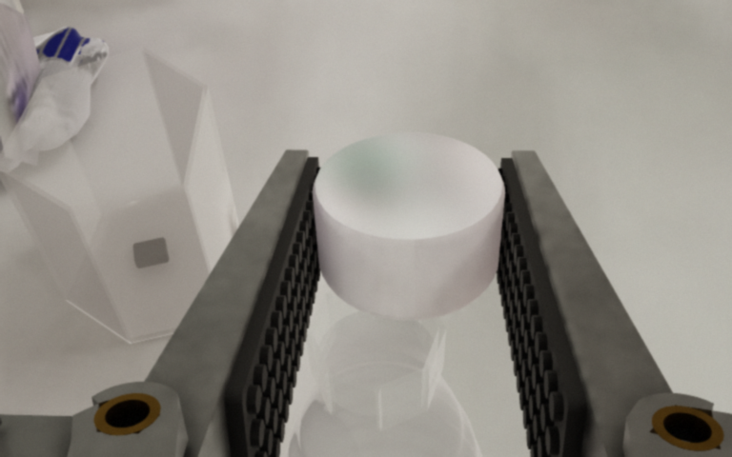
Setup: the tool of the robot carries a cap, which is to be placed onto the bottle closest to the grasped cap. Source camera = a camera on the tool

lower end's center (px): [408, 262]
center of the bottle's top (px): [374, 331]
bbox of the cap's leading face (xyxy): [320, 210, 496, 324]
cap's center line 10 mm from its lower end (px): [408, 219]
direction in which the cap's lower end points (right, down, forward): [0.03, 0.79, 0.62]
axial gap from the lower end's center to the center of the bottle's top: 15.9 mm
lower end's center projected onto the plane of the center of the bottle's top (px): [407, 311]
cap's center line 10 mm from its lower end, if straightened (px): [408, 226]
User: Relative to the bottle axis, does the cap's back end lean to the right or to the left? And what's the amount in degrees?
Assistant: 0°
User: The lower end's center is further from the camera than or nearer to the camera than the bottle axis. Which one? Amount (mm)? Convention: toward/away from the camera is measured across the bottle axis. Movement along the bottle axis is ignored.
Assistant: 4.7 mm further
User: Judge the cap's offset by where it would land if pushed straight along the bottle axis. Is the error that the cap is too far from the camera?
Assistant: Yes
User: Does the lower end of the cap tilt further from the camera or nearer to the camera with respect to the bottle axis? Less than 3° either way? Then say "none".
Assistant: nearer
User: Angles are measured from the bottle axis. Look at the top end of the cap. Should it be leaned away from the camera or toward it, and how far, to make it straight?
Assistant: Toward the camera, 10 degrees
